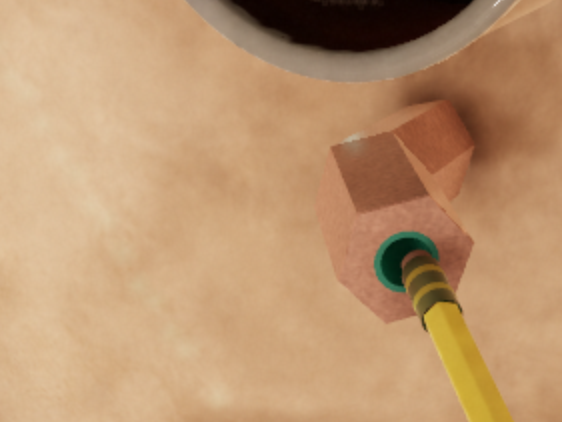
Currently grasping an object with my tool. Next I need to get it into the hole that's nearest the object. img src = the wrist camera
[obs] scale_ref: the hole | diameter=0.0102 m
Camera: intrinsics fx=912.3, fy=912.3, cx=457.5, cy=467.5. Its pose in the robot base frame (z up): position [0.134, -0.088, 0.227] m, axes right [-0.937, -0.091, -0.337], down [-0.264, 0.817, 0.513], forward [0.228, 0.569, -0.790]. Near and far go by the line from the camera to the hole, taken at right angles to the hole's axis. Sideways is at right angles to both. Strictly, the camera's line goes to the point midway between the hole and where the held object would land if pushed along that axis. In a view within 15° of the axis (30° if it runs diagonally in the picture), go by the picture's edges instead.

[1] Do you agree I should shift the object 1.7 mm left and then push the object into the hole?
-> Not yet. Tilt the object's rear end 11° to the near side, pivoting on its leading end. Then make that move, and slide it straight in.

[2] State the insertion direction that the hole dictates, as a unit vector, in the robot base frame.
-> [0.56, -0.03, -0.83]

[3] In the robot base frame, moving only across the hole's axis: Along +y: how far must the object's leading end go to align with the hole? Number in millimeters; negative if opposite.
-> 0.9

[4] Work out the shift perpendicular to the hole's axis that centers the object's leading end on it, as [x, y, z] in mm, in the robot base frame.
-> [1.2, 0.9, 0.8]

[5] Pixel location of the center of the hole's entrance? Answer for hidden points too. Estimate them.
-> [406, 262]

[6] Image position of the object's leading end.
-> [415, 260]

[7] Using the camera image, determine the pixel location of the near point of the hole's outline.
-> [396, 240]

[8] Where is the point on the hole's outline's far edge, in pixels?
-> [417, 284]

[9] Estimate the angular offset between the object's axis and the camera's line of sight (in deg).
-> 39°

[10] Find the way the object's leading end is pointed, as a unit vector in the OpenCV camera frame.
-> [-0.30, -0.72, 0.63]

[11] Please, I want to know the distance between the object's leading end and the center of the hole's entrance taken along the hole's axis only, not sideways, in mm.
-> 1.2 mm

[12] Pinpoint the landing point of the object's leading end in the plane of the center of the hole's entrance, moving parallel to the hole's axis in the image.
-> [414, 258]

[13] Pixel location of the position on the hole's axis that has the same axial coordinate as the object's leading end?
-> [408, 265]
